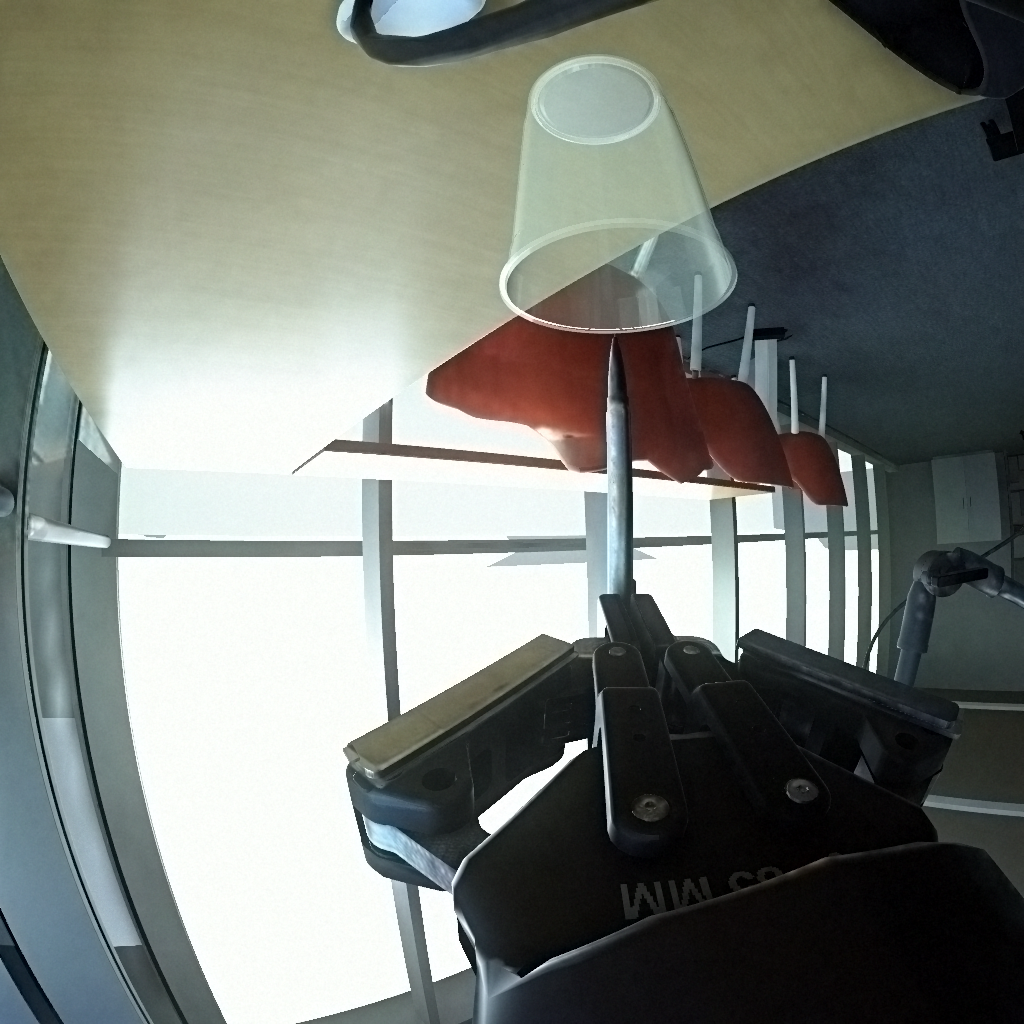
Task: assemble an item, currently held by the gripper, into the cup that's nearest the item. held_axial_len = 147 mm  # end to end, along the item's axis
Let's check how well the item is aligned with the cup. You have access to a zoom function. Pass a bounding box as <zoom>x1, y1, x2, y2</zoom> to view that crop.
<zoom>380, 50, 850, 520</zoom>
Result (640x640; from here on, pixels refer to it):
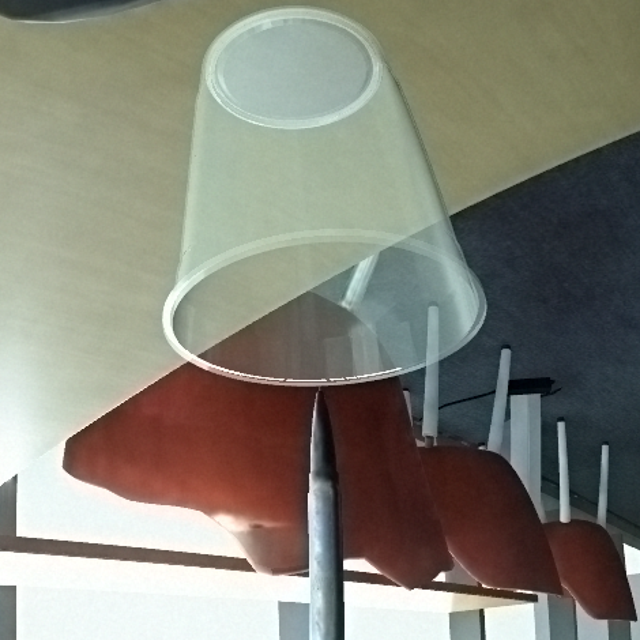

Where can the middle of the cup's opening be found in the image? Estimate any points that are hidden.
[326, 324]

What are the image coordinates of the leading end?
[319, 387]

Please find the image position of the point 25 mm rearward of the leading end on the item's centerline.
[323, 472]

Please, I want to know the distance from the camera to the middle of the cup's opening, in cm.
21.4 cm

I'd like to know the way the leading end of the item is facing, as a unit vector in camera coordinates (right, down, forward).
[0.02, -0.99, 0.10]

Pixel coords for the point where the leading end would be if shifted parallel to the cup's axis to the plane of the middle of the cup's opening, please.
[312, 315]

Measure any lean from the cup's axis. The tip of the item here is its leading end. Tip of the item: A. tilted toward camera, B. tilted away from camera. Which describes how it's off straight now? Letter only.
B

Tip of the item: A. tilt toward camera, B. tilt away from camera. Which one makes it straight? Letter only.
A

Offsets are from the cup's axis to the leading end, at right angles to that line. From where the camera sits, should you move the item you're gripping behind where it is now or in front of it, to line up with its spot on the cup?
Behind

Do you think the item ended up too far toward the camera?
Yes

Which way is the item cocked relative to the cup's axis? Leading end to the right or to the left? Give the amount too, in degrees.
2° right

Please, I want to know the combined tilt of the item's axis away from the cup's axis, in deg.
3

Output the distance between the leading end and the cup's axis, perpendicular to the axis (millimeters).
7
